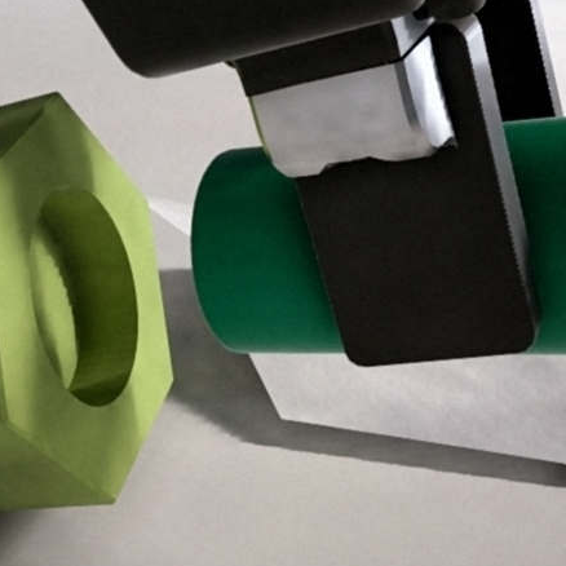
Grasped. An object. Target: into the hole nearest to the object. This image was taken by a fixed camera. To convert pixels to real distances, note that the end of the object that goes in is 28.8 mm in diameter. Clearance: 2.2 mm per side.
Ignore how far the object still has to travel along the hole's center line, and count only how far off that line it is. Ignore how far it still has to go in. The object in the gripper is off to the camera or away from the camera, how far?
Away from the camera, 3 mm.

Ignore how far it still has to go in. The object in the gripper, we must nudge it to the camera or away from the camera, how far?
To the camera, 3 mm.

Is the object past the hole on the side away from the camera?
Yes

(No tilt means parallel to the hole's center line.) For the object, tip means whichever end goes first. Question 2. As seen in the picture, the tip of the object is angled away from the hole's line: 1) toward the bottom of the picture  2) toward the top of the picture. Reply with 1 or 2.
2

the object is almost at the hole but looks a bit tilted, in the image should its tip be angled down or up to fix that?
its tip should be angled down.

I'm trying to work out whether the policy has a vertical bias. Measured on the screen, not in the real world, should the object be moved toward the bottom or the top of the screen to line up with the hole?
Bottom

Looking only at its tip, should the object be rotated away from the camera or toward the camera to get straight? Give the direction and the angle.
Toward the camera, 4°
